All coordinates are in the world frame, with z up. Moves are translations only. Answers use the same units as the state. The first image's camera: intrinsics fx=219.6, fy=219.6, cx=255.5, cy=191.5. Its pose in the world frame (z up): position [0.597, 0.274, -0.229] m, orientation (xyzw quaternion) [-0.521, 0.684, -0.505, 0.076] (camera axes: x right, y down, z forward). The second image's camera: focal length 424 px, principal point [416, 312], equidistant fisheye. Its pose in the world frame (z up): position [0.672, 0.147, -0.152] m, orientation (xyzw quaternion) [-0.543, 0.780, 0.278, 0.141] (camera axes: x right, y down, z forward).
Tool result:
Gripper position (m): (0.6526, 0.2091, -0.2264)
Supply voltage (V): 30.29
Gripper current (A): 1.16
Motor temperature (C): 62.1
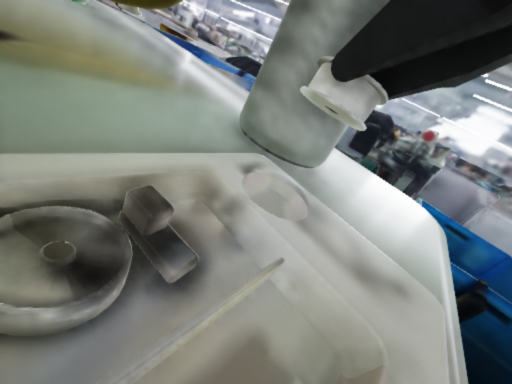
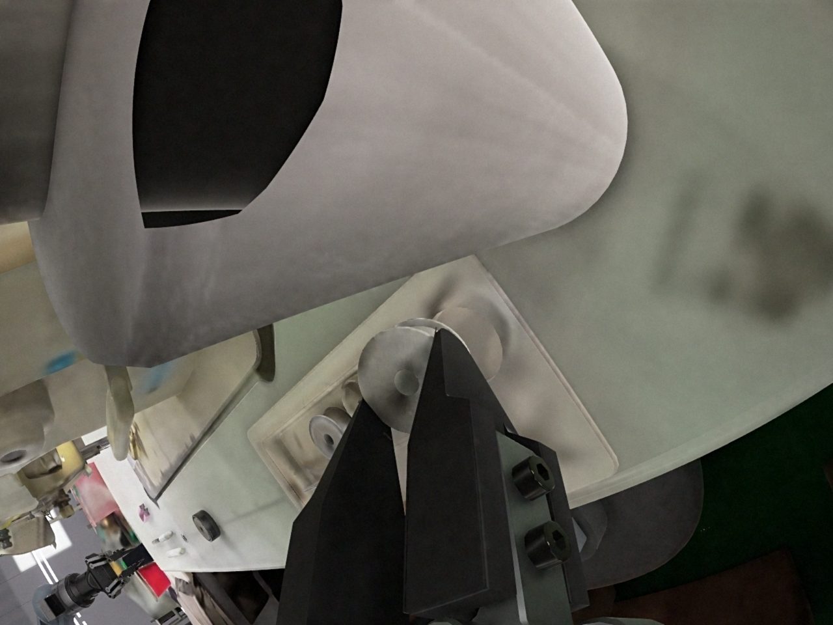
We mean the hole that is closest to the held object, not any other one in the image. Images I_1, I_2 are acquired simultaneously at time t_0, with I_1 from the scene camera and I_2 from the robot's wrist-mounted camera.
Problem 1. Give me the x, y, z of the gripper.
(0.6526, 0.2091, -0.2264)
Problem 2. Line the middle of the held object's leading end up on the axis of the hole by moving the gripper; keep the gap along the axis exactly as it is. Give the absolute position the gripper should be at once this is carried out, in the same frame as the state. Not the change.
(0.6474, 0.2175, -0.2264)
